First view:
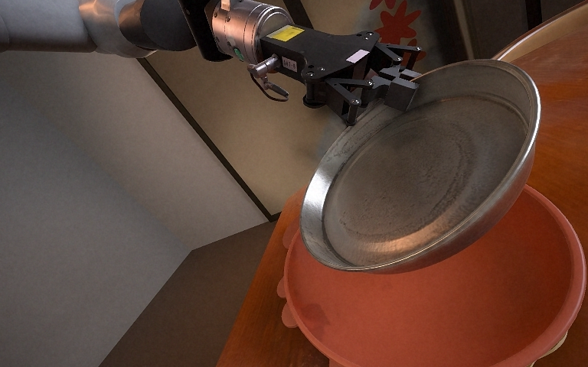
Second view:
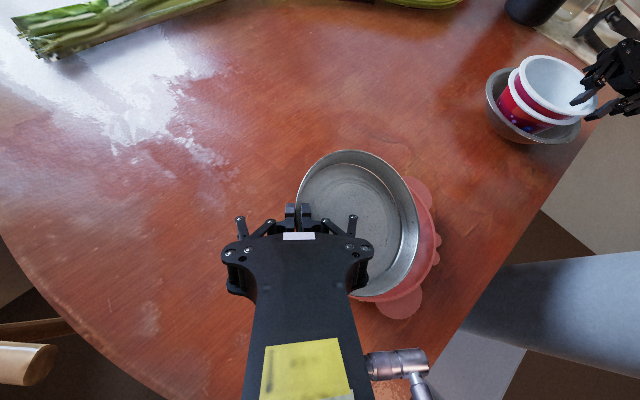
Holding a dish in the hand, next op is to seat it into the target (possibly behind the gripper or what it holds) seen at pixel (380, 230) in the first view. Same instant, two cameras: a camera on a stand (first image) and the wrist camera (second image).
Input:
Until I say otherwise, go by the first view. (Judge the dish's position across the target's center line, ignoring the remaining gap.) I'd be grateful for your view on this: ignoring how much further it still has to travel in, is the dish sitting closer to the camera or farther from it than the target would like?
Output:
farther
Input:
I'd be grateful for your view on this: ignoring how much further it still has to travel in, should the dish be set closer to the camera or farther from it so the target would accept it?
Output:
closer
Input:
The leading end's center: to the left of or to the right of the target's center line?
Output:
right
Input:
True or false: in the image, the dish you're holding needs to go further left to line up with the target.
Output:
True
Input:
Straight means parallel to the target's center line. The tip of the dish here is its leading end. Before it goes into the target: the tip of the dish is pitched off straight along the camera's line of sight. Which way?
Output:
Away from the lens
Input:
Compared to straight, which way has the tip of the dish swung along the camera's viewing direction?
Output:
Away from the camera
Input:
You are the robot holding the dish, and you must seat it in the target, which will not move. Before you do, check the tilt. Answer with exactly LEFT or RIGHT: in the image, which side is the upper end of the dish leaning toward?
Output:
LEFT
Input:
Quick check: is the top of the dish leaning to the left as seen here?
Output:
Yes.
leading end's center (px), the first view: [389, 178]
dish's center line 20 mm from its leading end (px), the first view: [369, 160]
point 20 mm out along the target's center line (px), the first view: [368, 208]
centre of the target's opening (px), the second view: [370, 227]
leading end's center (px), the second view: [353, 221]
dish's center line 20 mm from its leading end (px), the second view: [364, 218]
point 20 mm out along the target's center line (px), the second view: [376, 223]
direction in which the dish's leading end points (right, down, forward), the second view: [-0.41, 0.22, 0.89]
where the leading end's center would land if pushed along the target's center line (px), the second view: [348, 227]
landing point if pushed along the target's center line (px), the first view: [401, 204]
